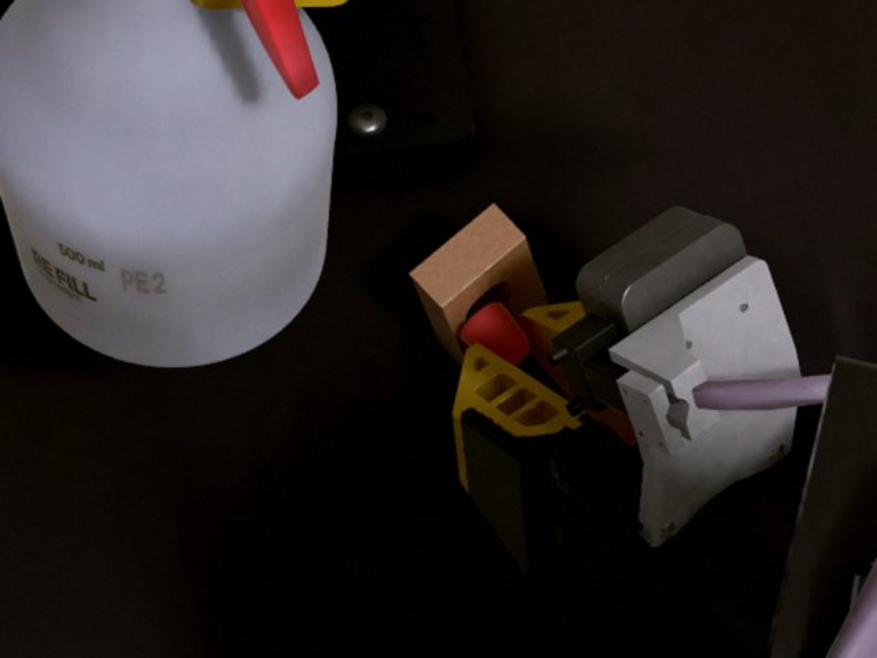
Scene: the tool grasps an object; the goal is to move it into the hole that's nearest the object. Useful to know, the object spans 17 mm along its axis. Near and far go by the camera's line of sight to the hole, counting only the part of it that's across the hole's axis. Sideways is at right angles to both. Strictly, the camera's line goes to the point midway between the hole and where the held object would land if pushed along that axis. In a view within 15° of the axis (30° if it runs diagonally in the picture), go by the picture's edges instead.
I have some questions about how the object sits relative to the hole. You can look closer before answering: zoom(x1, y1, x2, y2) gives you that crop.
zoom(380, 250, 520, 390)
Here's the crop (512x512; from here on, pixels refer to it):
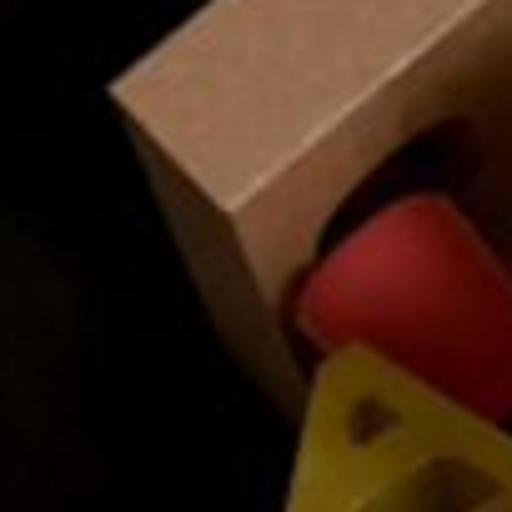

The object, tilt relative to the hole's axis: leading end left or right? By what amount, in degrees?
Right, 2°

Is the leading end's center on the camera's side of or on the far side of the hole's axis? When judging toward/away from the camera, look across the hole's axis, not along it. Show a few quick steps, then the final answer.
Leading end at (369, 257), hole at (401, 200)
Gap along the axis ≈ 3.4 mm
Pushed straight in, it lands at (343, 229)
Its miss has a component of 18.8 px towards the camera
Scale that way ≈ 4.61 px/mm
Offset = 18.8 / 4.61 = 4.1 mm
So: Camera's side
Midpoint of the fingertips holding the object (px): (429, 333)
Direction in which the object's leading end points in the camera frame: [-0.62, -0.71, 0.34]
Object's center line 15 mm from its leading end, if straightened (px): (484, 380)
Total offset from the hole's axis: 6.5 mm
